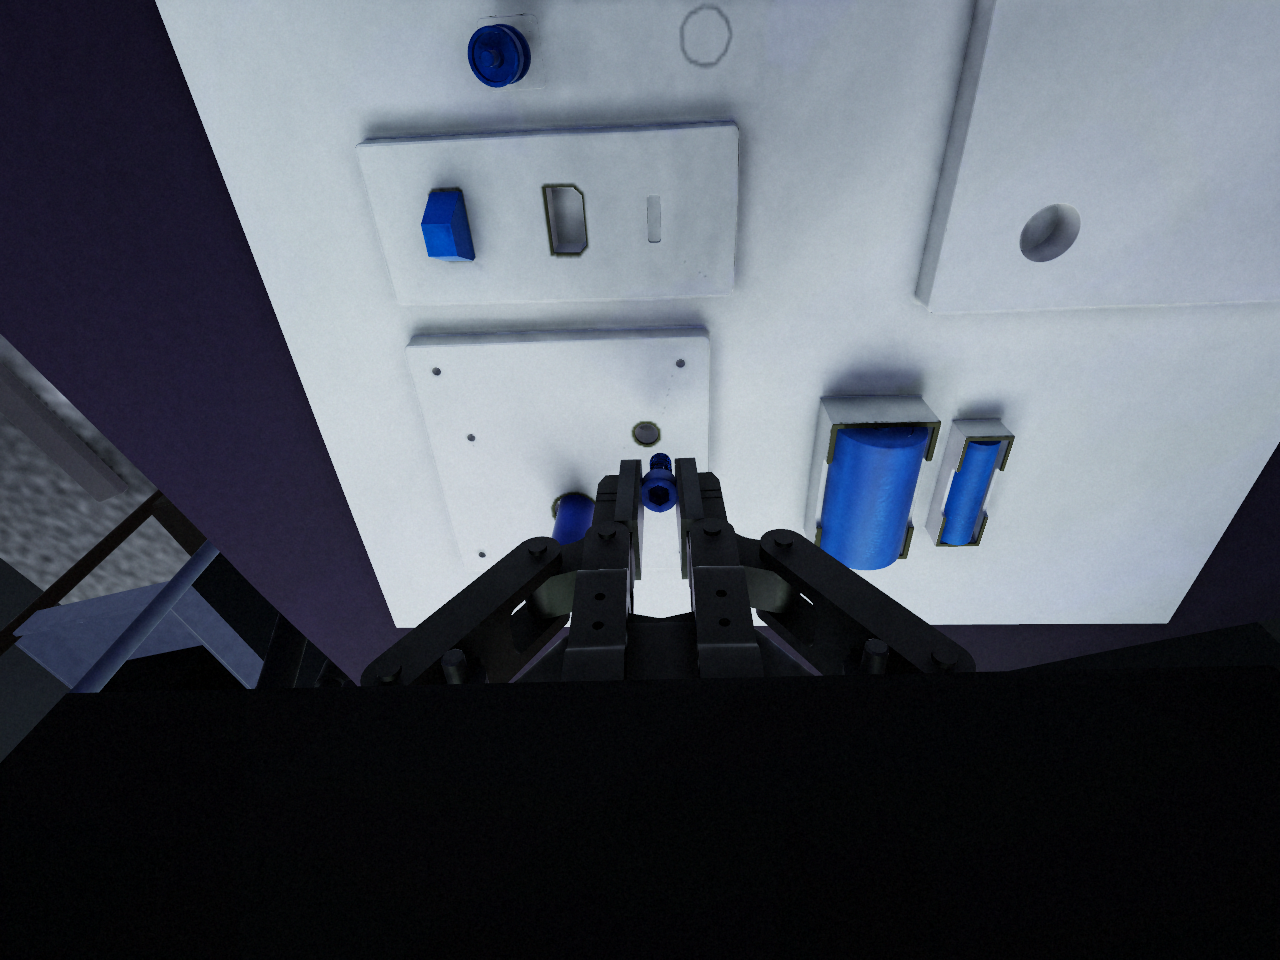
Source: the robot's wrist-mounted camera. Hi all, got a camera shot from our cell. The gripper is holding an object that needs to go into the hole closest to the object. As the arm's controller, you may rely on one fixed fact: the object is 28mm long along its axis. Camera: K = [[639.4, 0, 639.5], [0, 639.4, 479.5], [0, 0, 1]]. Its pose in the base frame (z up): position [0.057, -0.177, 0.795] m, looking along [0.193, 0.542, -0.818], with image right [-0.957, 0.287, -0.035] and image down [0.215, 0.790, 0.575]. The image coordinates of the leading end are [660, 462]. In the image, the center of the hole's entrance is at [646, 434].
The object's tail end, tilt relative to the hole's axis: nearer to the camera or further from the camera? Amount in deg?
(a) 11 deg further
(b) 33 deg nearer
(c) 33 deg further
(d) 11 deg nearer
d
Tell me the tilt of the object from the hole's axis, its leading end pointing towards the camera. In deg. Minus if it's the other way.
-11
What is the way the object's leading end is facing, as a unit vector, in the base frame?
[0.05, 0.19, -0.98]
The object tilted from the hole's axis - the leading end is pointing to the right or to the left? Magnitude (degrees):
right, 1 deg
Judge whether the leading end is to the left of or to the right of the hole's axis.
right
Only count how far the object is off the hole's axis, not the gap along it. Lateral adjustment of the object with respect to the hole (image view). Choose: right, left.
Left
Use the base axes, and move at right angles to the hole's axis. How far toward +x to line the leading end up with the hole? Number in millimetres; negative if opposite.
5.4
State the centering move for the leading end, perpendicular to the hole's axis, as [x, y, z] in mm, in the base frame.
[5.4, -1.4, 0.0]
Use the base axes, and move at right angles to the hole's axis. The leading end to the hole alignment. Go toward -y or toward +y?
-y
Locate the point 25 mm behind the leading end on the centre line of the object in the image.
[659, 491]
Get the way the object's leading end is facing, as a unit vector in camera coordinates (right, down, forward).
[0.04, -0.41, 0.91]
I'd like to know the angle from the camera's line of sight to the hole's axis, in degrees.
31 deg
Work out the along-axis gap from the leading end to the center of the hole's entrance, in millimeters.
20.0 mm
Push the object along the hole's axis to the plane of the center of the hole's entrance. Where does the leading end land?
[660, 433]
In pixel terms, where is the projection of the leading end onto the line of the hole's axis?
[645, 462]
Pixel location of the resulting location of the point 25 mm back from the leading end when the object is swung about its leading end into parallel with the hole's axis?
[659, 503]
